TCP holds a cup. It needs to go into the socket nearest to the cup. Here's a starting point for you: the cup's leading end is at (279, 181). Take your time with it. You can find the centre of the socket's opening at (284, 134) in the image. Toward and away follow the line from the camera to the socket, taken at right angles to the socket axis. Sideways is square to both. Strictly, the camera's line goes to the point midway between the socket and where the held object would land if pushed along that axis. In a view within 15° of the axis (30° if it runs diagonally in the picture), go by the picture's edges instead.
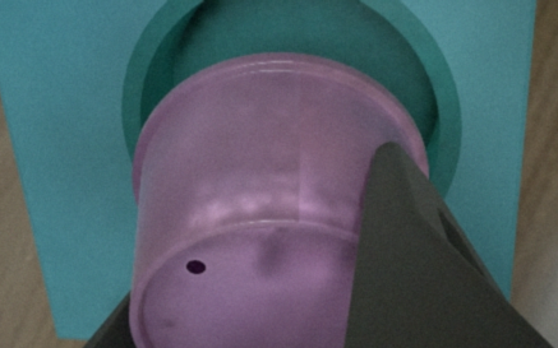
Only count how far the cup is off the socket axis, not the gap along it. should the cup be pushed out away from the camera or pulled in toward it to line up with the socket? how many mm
pulled in toward the camera, 5.4 mm
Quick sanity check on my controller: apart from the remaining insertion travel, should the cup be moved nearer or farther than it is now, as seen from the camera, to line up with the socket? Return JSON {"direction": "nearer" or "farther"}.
{"direction": "nearer"}
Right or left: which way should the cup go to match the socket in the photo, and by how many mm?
Left, 3.1 mm
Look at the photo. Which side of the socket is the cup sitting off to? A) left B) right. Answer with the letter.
B
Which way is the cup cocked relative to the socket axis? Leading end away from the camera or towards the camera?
towards
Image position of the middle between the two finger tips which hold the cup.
(274, 237)
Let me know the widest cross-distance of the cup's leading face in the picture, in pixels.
293 px
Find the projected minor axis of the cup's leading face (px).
231 px
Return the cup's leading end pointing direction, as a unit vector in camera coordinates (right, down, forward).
[0.03, -0.64, 0.77]
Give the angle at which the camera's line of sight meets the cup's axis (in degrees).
38°
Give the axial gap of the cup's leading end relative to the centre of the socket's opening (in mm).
10.5 mm
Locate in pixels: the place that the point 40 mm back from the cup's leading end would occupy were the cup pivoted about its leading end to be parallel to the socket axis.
(235, 287)
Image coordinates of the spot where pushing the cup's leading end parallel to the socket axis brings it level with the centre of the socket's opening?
(288, 160)
